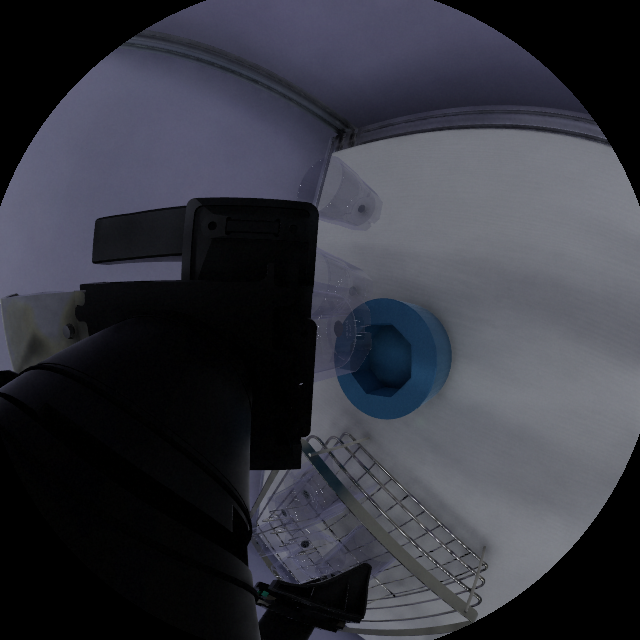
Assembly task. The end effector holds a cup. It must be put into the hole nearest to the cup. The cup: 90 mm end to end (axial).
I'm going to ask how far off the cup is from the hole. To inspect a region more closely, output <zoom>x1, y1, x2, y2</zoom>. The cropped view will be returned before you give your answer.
<zoom>250, 230, 450, 430</zoom>
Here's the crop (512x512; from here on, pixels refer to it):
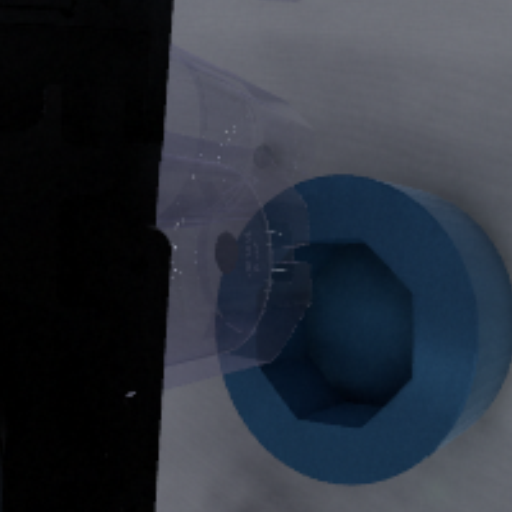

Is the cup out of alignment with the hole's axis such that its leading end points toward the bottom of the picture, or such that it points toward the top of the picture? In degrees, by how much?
0°

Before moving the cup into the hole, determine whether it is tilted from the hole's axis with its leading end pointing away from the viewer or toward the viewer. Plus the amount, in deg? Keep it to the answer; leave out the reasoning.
toward, 15°

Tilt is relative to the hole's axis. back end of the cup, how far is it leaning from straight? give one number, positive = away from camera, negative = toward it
+15°

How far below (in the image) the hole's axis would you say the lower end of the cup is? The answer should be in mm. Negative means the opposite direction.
-28.0

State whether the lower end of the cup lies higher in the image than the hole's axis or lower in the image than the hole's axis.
higher

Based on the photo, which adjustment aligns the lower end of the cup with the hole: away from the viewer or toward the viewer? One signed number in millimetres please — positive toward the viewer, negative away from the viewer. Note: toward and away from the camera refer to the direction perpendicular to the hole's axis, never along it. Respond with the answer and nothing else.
-10.5

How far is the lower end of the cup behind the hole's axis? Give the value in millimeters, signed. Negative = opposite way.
-10.5
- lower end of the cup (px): [245, 257]
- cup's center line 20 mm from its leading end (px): [188, 259]
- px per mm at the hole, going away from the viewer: 2.1
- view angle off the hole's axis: 33°
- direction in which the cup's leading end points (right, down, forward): [0.89, 0.00, 0.46]
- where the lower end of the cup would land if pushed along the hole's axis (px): [345, 258]
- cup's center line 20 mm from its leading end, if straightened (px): [199, 257]
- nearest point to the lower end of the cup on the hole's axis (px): [227, 349]
